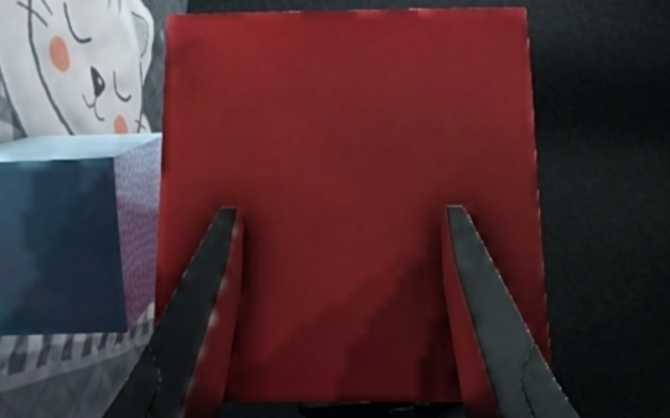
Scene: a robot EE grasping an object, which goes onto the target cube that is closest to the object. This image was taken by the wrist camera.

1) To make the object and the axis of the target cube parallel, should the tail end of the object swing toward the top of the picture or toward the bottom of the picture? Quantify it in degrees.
Up, 0.7°
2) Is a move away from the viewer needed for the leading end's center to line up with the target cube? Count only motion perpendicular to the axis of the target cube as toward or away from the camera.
Yes
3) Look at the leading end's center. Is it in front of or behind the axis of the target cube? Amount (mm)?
In front, 16.6 mm
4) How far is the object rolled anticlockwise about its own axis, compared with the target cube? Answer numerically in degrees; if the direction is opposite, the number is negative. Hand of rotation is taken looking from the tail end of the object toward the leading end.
-17.6
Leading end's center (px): (206, 205)
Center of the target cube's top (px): (152, 220)
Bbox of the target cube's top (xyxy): [114, 132, 179, 334]
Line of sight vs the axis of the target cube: 70.8°
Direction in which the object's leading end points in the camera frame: [-1.00, 0.01, 0.02]
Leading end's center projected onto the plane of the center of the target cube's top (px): (135, 206)
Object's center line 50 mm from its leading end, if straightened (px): (349, 201)
